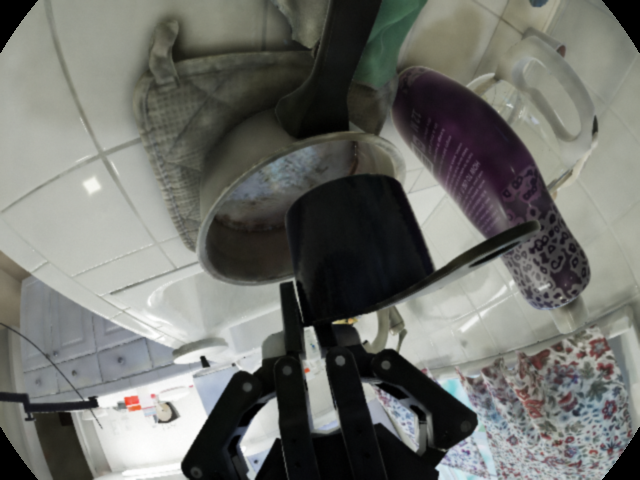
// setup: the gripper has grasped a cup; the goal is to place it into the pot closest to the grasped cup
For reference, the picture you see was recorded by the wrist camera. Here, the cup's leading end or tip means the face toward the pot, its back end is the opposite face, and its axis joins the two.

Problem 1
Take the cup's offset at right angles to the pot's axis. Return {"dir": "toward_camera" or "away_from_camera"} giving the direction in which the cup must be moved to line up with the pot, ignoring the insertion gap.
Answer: {"dir": "away_from_camera"}
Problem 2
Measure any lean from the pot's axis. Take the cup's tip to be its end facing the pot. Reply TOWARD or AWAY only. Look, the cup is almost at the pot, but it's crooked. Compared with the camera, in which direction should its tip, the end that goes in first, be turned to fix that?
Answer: AWAY
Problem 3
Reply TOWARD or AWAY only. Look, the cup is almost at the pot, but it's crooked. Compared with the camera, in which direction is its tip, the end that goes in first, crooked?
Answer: TOWARD
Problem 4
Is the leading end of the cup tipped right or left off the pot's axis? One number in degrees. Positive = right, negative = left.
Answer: 14
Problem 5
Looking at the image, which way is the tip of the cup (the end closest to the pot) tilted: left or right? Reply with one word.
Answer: right
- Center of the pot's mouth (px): (311, 227)
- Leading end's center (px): (343, 204)
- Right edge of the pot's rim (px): (401, 175)
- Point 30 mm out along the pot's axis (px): (330, 262)
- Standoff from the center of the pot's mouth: 15 mm
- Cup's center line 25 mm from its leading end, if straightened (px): (365, 238)
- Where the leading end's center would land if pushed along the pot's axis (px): (331, 186)
